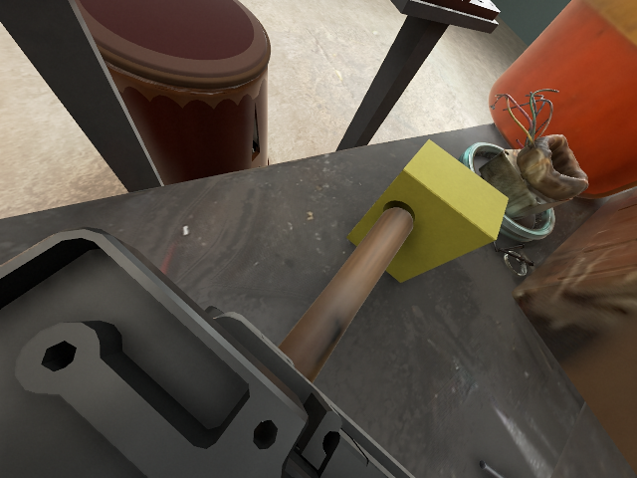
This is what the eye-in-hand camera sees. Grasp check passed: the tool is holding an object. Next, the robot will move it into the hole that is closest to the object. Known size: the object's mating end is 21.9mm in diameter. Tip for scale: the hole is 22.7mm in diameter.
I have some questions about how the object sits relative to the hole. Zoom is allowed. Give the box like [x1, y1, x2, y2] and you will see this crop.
[310, 170, 440, 300]
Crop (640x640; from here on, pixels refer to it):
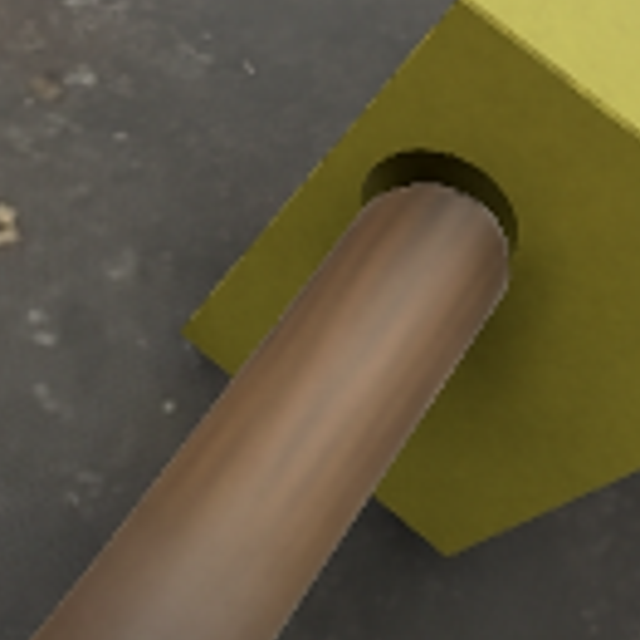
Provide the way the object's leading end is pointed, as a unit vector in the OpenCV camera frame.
[0.61, -0.66, 0.44]
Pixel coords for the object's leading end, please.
(445, 232)
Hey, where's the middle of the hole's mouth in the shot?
(435, 218)
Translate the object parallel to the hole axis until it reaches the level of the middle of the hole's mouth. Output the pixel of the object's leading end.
(449, 227)
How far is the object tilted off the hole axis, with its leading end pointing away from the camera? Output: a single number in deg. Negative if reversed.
-4
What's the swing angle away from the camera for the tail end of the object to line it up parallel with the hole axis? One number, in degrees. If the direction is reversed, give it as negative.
-4
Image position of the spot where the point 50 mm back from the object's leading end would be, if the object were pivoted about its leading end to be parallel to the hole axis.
(271, 481)
